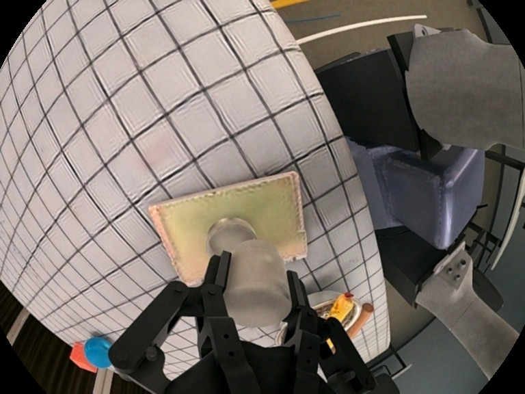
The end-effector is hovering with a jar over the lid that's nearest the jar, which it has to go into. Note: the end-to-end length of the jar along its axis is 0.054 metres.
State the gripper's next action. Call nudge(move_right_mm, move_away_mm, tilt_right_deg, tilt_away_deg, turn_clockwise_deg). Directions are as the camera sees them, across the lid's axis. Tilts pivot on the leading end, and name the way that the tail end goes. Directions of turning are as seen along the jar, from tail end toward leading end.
nudge(-17.5, -7.0, 10, 0, 0)

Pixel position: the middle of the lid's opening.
[232, 247]

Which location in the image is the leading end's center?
[255, 259]

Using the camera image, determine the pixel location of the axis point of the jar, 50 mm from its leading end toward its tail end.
[255, 306]

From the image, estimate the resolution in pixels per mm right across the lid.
1.1

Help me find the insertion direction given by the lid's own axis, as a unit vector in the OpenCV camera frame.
[-0.20, -0.36, 0.91]

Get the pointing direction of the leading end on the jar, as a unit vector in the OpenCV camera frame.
[-0.03, -0.38, 0.93]

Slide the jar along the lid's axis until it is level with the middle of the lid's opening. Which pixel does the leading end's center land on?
[252, 249]

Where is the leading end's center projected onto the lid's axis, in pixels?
[233, 257]

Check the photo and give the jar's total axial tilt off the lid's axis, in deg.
10 degrees
